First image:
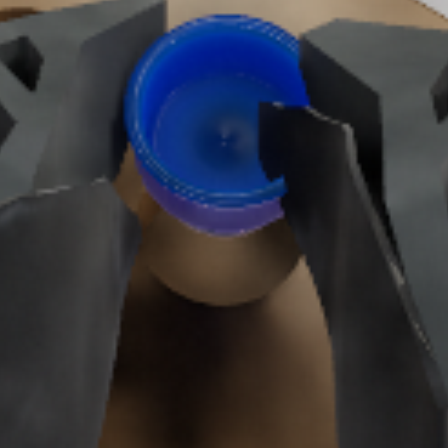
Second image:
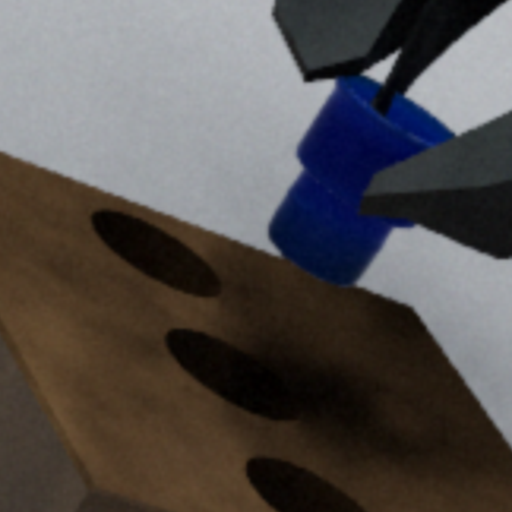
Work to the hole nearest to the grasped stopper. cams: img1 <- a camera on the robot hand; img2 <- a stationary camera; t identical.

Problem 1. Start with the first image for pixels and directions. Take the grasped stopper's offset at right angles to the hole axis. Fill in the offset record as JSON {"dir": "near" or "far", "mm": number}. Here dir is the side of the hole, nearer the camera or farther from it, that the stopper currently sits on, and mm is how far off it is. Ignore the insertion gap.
{"dir": "near", "mm": 1}

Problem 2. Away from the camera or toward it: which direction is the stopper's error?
Toward the camera.

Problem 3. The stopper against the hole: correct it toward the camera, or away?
away

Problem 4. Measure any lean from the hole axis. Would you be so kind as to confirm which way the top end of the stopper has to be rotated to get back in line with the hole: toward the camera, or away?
Away

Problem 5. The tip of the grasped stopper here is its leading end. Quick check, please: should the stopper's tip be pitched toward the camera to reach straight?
Yes
